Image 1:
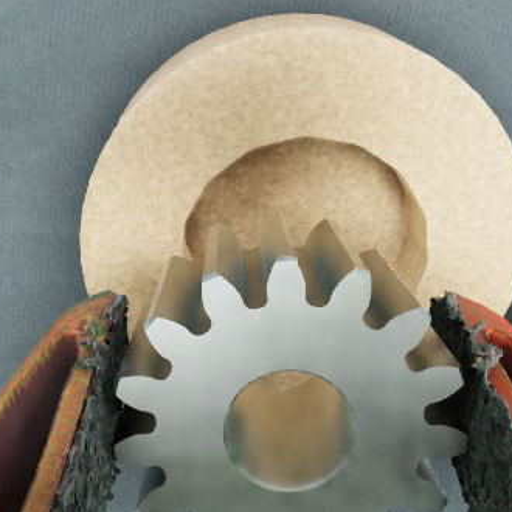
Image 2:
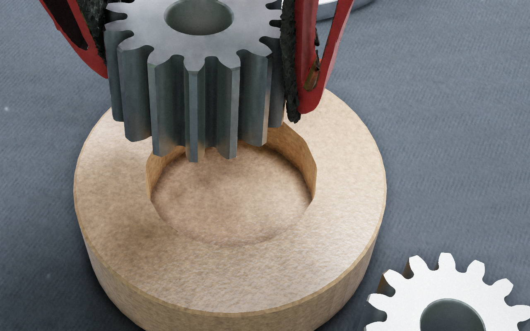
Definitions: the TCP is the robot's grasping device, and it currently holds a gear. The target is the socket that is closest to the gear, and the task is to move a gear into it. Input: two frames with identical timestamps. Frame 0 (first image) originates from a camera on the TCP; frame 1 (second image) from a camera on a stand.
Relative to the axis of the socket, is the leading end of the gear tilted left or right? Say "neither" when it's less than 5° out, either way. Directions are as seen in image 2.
neither
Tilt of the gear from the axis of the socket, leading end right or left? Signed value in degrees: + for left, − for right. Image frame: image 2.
2
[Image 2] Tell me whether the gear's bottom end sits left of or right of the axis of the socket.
Left
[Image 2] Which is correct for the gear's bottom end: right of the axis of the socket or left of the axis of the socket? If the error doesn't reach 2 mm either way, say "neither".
Left
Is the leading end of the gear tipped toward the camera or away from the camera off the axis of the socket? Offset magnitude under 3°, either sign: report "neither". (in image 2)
Toward
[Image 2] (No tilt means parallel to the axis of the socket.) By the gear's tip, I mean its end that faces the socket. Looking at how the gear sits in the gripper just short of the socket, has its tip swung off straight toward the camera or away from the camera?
Its tip has swung 10° toward the camera.
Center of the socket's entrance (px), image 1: (304, 256)
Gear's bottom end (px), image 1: (276, 344)
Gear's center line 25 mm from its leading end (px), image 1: (289, 430)
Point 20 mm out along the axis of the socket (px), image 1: (319, 309)
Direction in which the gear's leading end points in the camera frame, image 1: [0.01, -0.19, 0.98]
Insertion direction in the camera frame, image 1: [-0.01, -0.35, 0.94]
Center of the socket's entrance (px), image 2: (231, 172)
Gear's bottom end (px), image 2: (199, 104)
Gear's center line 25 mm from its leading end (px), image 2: (199, 16)
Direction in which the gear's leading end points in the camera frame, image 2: [-0.06, 0.73, 0.69]
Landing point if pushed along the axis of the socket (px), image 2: (203, 170)
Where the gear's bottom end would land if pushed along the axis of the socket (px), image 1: (264, 264)
